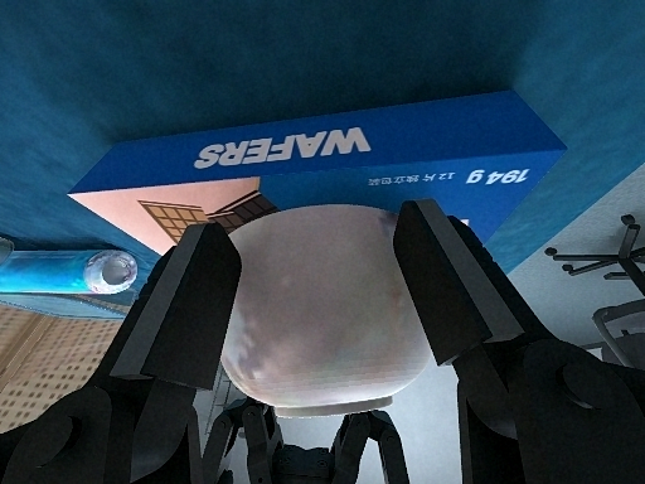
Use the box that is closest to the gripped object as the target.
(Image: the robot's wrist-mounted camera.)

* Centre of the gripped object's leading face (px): [321, 274]
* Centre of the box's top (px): [298, 240]
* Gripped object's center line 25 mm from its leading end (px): [325, 319]
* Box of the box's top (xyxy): [64, 145, 573, 276]
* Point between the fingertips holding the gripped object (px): [314, 240]
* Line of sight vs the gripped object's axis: 66°
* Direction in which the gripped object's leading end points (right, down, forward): [-0.08, -0.84, 0.54]
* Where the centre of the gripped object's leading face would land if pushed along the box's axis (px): [323, 247]
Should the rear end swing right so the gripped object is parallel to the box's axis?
No
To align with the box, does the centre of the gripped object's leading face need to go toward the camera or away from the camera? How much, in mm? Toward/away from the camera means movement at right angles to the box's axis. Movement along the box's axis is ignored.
Toward, 5 mm
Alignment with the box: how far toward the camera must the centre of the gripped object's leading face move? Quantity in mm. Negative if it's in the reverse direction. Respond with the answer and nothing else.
5
